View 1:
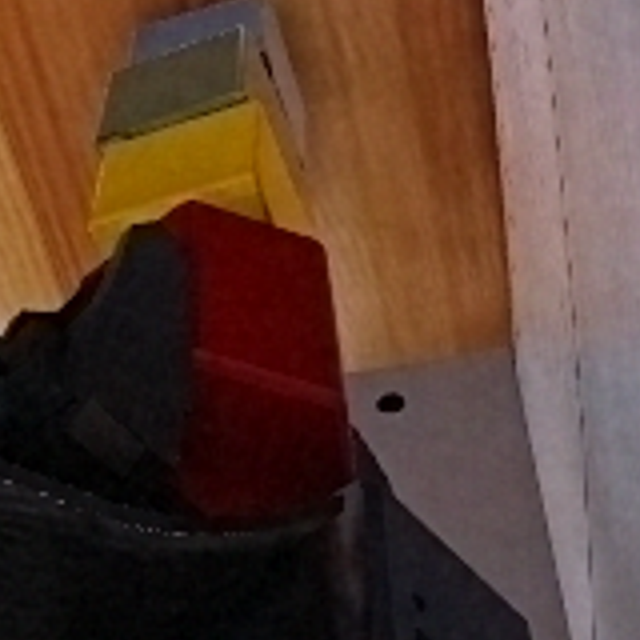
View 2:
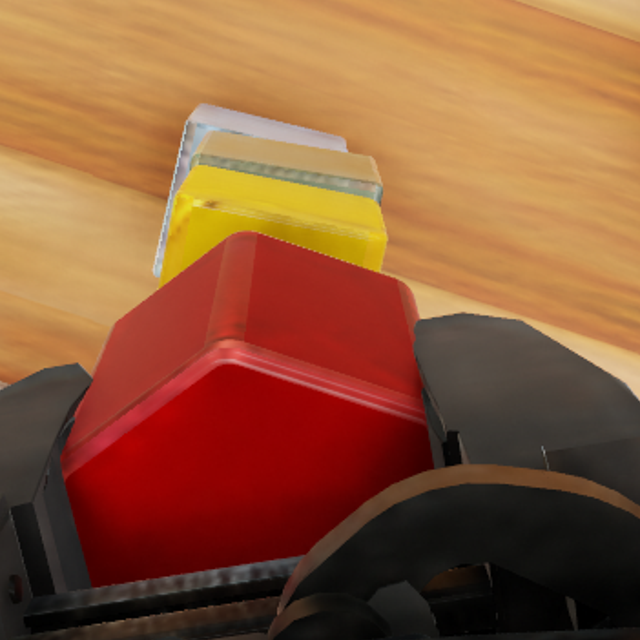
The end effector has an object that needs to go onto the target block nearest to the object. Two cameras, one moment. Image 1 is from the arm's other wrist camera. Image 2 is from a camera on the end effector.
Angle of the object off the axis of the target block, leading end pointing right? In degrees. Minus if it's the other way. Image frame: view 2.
-1
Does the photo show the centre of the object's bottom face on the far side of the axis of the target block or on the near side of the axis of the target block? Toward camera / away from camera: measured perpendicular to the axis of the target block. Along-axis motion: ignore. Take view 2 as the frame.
Far side
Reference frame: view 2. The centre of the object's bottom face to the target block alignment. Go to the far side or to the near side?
Near side
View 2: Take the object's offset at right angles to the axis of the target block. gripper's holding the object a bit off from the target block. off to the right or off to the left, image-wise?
to the right
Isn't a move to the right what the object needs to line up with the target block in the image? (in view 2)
No
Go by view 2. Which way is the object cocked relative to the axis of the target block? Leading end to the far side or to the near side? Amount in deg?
3° to the near side
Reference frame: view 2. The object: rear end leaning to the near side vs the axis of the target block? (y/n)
No
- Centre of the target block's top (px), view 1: [201, 275]
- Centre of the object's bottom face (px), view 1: [211, 315]
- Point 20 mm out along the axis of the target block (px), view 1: [195, 346]
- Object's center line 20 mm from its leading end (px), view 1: [212, 391]
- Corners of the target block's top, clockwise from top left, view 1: [85, 231], [258, 179], [313, 317], [149, 362]
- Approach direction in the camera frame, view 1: [0.06, -0.60, 0.80]
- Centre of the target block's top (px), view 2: [260, 319]
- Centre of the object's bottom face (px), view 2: [272, 390]
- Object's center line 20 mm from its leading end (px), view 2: [269, 458]
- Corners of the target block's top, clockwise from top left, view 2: [176, 192], [387, 235], [340, 441], [138, 401]
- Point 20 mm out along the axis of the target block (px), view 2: [253, 363]
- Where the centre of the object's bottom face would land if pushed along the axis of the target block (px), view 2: [277, 349]
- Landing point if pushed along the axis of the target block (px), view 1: [216, 254]
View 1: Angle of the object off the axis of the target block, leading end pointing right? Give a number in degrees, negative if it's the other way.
-2
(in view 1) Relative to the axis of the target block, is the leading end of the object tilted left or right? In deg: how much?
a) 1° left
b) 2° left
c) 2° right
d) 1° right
b
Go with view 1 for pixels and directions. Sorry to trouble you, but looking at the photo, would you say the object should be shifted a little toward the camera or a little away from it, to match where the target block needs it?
away
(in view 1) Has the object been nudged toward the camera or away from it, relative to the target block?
Toward it
